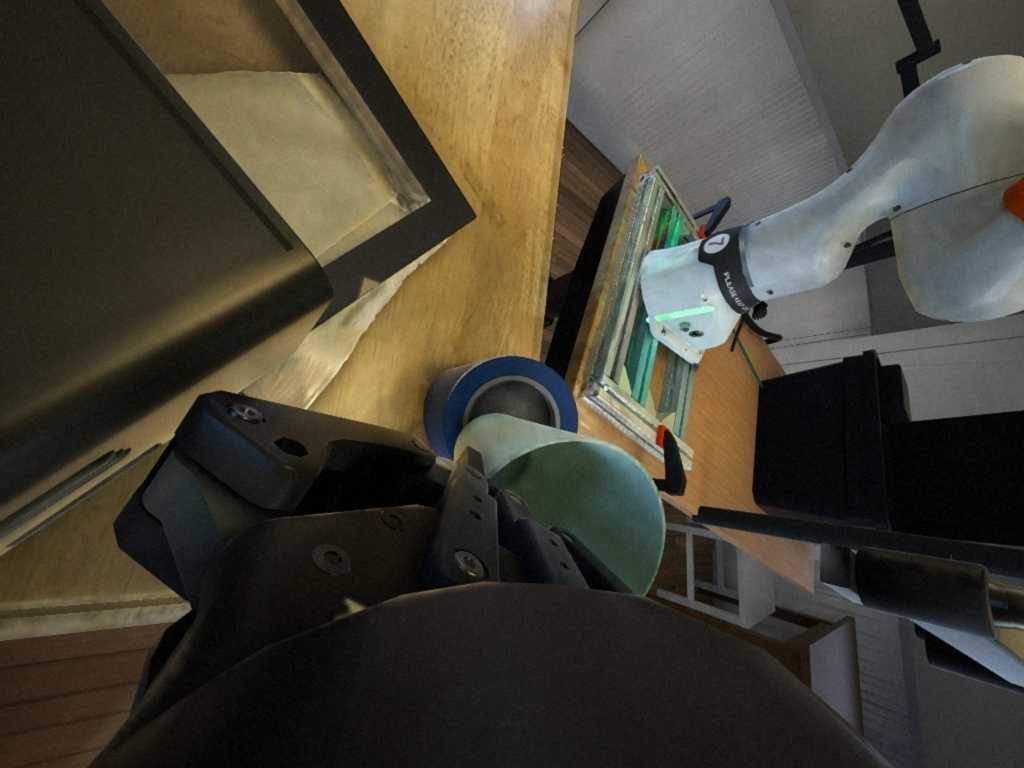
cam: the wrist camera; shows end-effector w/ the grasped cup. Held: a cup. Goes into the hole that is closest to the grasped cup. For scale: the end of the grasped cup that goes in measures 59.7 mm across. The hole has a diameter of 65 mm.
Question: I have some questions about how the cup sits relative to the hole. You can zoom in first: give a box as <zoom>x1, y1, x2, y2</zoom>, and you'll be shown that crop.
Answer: <zoom>380, 350, 610, 580</zoom>
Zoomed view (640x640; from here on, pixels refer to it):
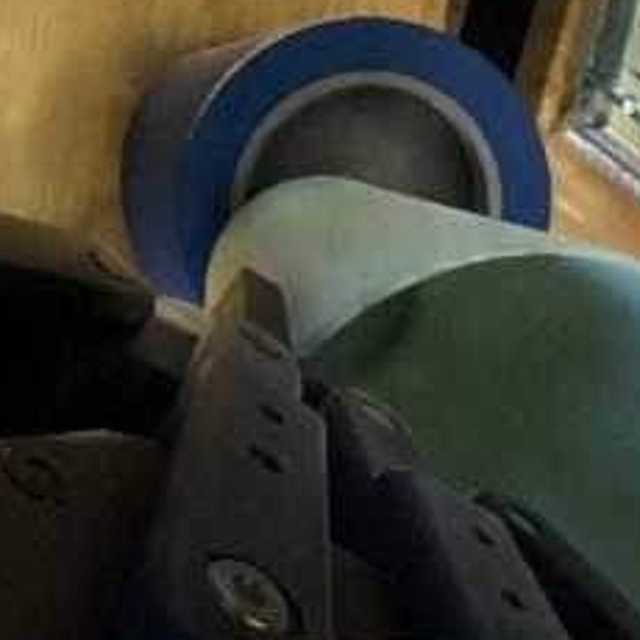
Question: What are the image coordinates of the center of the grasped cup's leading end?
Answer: (314, 281)
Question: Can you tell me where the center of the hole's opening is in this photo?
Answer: (368, 207)
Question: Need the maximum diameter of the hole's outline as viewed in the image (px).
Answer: 247 px
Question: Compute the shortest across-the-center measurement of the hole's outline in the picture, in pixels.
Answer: 239 px
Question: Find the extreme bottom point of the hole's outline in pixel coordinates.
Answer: (368, 327)
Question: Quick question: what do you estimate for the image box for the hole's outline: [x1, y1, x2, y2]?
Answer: [243, 84, 488, 327]
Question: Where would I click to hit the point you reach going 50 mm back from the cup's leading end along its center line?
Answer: (365, 351)
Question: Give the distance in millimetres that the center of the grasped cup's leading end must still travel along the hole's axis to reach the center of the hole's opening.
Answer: Unclear when looking along the axis: probably 0 to 28 mm. A side view would help.
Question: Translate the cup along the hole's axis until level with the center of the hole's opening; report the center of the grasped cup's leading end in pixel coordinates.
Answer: (313, 274)
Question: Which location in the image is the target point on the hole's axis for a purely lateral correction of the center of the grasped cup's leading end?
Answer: (371, 212)
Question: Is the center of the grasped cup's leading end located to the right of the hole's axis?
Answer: no
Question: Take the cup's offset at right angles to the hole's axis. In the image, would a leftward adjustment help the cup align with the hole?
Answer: No
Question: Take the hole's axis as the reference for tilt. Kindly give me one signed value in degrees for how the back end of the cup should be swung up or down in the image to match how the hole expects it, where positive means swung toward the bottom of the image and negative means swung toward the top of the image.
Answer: -2°
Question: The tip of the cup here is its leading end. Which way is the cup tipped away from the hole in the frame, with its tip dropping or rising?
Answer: rising
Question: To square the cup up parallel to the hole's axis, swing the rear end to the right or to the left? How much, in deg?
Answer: left, 8°
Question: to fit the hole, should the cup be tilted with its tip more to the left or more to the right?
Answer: right
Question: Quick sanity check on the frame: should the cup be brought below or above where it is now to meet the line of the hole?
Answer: Above
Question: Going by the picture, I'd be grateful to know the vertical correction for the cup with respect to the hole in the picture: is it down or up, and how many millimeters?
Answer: Up, 17.6 mm
